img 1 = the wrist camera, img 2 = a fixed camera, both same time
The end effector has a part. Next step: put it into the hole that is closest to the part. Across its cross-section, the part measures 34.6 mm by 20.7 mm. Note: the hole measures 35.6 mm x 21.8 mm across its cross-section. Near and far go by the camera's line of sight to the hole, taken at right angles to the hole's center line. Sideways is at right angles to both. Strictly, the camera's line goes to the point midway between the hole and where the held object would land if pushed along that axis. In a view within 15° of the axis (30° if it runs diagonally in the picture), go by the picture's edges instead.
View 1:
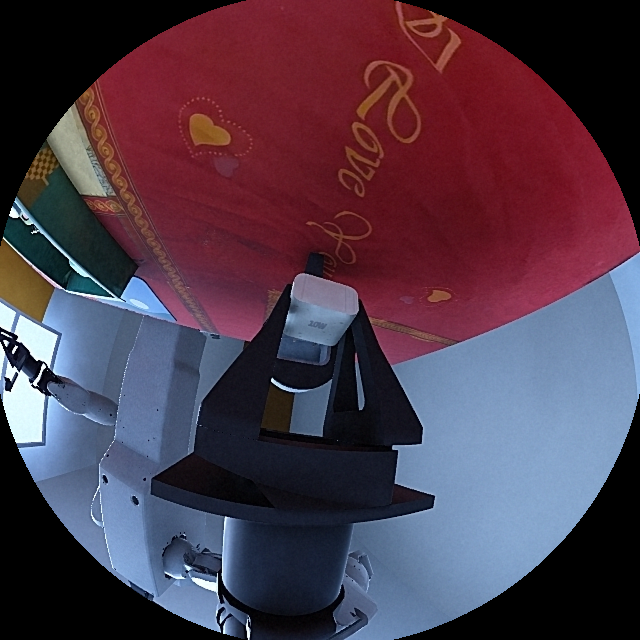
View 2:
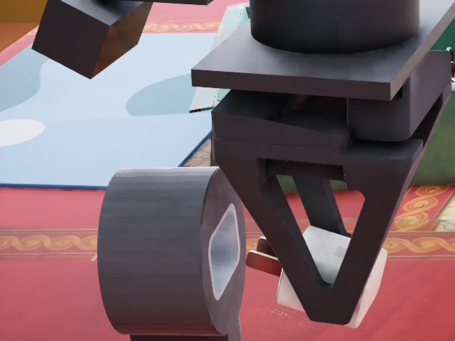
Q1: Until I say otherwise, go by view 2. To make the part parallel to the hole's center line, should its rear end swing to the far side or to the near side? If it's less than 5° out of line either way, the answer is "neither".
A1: neither

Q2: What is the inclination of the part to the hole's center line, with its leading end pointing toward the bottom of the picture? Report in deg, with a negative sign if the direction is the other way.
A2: -18

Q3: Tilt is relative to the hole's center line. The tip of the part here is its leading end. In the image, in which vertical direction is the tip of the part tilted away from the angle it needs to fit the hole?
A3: Up

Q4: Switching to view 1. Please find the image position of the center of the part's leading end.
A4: (304, 340)

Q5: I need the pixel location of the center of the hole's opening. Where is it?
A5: (302, 344)

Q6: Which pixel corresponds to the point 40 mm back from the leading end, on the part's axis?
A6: (323, 300)

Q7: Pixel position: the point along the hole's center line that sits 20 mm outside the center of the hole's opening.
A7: (305, 336)

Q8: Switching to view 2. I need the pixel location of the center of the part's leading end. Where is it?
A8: (252, 250)

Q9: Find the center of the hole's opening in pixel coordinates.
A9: (224, 250)

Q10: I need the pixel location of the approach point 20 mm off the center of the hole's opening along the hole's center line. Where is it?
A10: (277, 250)

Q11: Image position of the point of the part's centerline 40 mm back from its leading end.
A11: (356, 283)

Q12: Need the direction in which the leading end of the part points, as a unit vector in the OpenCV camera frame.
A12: [-0.93, -0.29, 0.23]

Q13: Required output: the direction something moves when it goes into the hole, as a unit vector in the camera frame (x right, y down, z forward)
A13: [-0.96, 0.02, 0.27]

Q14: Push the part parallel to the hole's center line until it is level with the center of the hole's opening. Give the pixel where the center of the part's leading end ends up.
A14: (224, 250)

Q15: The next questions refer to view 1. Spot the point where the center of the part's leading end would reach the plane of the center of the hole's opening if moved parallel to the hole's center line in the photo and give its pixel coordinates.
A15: (302, 345)

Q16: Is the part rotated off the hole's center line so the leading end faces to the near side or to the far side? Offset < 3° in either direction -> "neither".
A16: Near side

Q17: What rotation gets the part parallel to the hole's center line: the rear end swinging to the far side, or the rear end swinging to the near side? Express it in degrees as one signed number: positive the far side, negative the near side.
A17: -18
